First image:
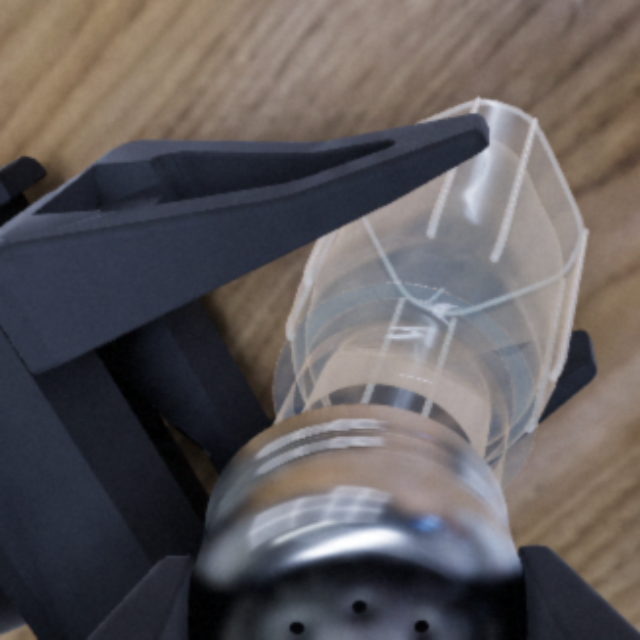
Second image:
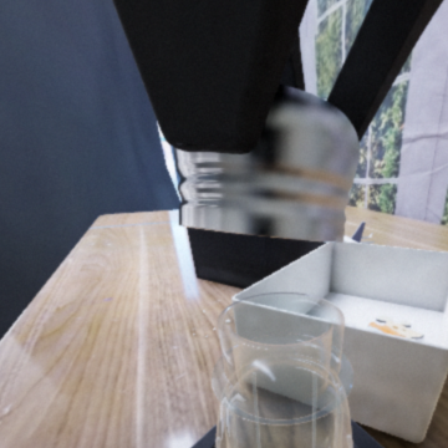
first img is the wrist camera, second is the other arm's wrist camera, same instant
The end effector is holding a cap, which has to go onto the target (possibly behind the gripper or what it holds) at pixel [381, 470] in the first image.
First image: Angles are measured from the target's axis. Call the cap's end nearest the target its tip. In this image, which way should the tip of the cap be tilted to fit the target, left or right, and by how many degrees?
Right, 12.4 degrees

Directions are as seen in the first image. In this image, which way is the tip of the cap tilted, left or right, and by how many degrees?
Left, 12.4 degrees

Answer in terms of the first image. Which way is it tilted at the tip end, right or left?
left

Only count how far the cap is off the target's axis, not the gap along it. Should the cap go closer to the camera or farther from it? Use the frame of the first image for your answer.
Farther
